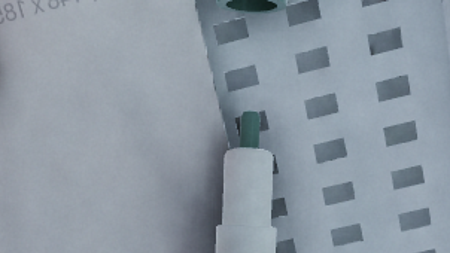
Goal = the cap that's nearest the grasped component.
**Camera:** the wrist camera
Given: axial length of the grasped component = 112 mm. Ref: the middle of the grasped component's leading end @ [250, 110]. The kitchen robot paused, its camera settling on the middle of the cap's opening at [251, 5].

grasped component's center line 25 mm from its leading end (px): [246, 236]
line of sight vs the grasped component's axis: 77°
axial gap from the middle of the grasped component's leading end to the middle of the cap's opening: 20.0 mm
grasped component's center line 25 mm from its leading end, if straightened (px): [246, 235]
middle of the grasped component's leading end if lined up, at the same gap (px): [248, 111]
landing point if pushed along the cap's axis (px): [253, 1]
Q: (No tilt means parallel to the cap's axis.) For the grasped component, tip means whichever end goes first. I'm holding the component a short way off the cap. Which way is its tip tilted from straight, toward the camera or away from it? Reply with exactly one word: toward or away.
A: away
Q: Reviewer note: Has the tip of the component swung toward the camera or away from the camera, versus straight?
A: The tip has swung 8° away from the camera.
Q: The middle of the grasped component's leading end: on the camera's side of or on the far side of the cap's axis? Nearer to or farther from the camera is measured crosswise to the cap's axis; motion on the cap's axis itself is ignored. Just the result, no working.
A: camera's side
